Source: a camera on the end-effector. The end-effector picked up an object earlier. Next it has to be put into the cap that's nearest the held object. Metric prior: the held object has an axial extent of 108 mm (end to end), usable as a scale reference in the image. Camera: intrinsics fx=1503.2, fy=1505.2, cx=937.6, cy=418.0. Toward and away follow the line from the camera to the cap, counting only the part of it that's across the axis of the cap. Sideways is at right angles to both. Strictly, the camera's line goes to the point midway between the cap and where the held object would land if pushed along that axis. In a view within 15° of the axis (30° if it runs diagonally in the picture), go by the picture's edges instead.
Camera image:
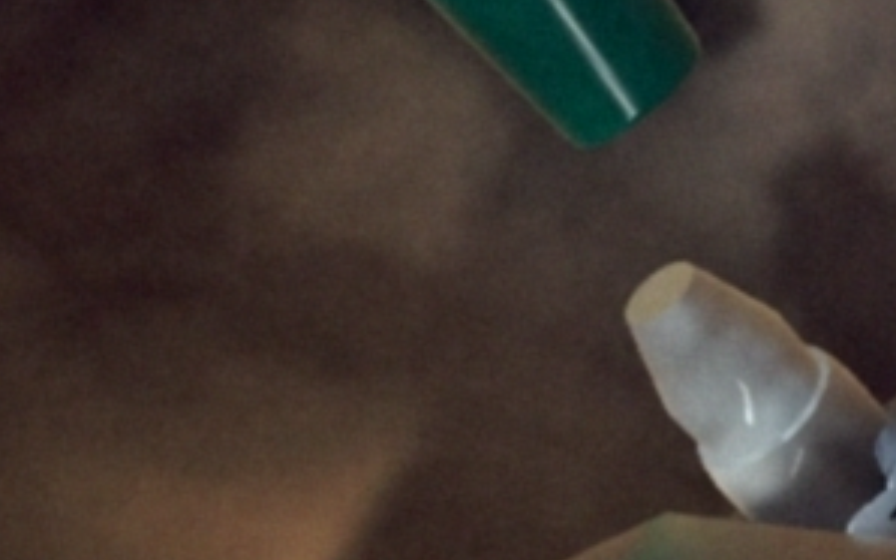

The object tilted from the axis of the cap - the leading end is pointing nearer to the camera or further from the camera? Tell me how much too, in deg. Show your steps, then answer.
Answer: Leading end at (658, 292)
30 mm back along its center line: (836, 485)
If it were straight, that would be at (842, 499)
The difference has a component of 13.5 px further from the camera
At about 4.74 px/mm, that's 13.5 / 4.74 = 2.8 mm
Its back end leans asin(2.8 / 30) = 5° that way, so its leading end points nearer to the camera
Final answer: nearer, 5°
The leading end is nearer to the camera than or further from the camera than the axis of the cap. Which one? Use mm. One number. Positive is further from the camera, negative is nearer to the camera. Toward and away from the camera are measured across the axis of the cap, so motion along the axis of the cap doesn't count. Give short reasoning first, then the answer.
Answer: Leading end at (658, 292), cap at (638, 95)
Gap along the axis ≈ 11.5 mm
Pushed straight in, it lands at (577, 200)
Its miss has a component of 41.7 px nearer to the camera
Scale that way ≈ 2.71 px/mm
Offset = 41.7 / 2.71 = 15.4 mm
Final answer: -15.4
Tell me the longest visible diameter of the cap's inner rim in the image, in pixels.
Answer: 147 px
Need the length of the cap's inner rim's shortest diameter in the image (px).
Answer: 36 px
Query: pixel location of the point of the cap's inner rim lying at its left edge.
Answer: (581, 143)
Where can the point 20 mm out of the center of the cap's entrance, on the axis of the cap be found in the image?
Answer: (760, 243)
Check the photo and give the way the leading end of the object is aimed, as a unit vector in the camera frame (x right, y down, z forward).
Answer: [-0.52, -0.63, -0.58]
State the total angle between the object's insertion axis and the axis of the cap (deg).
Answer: 6°
